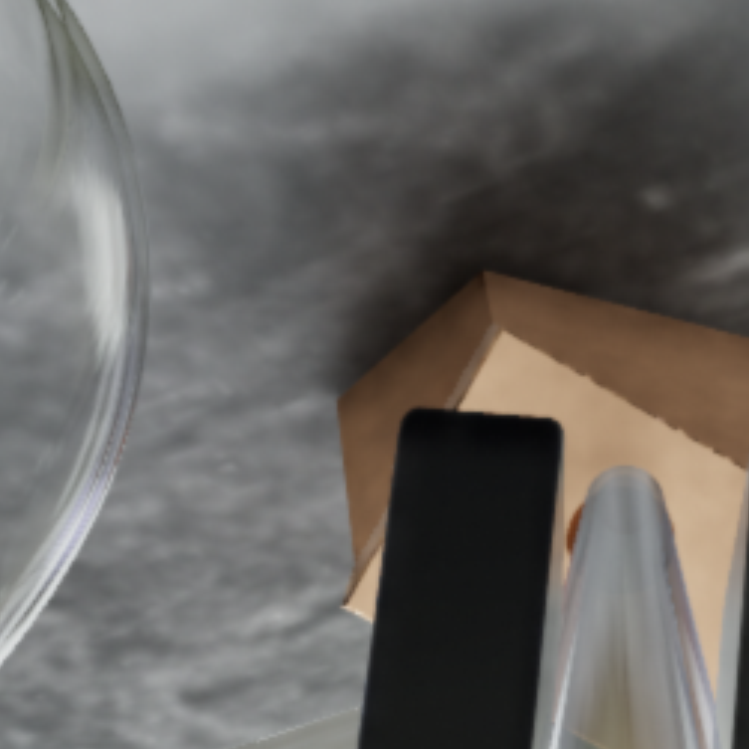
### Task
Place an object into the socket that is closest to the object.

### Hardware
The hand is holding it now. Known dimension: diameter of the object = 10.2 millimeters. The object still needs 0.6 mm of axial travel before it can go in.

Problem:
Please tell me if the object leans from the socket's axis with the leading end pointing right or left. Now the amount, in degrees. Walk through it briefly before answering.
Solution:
Leading end at x=624, y=504
50 mm back along its center line: x=624, y=543
If it were straight, that would be at x=667, y=553
The difference has a component of 42.4 px left
At about 9.62 px/mm, that's 42.4 / 9.62 = 4.4 mm
Its rear end leans asin(4.4 / 50) = 5° that way, so its leading end points right
=> 5° right

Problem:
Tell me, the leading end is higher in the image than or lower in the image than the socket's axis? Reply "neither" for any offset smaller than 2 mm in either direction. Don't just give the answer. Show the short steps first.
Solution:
Leading end at x=624, y=504, socket at x=621, y=540
Gap along the axis ≈ 0.6 mm
Pushed straight in, it lands at x=624, y=504
Its miss has a component of 36.2 px toward the top of the picture
Scale that way ≈ 7.78 px/mm
Offset = 36.2 / 7.78 = 4.7 mm
=> Higher

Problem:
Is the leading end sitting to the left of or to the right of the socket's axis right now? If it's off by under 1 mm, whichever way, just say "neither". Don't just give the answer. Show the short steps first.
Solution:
Leading end at x=624, y=504, socket at x=621, y=540
Gap along the axis ≈ 0.6 mm
Pushed straight in, it lands at x=624, y=504
Its miss has a component of 3.2 px right
Scale that way ≈ 7.8 px/mm
Offset = 3.2 / 7.8 = 0.4 mm
=> neither

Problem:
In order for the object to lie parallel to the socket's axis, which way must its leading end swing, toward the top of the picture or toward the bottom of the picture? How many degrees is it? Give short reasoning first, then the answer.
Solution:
Leading end at x=624, y=504
50 mm back along its center line: x=624, y=543
If it were straight, that would be at x=667, y=553
The difference has a component of 9.9 px toward the top of the picture
At about 9.59 px/mm, that's 9.9 / 9.59 = 1.0 mm
Its rear end leans asin(1.0 / 50) = 1° that way, so its leading end points toward the bottom of the picture
=> 1° up
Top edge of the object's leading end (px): x=624, y=464
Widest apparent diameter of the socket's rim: 109 px
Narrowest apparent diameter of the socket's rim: 107 px
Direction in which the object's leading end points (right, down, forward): [0.01, -0.12, 0.99]
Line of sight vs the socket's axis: 8°
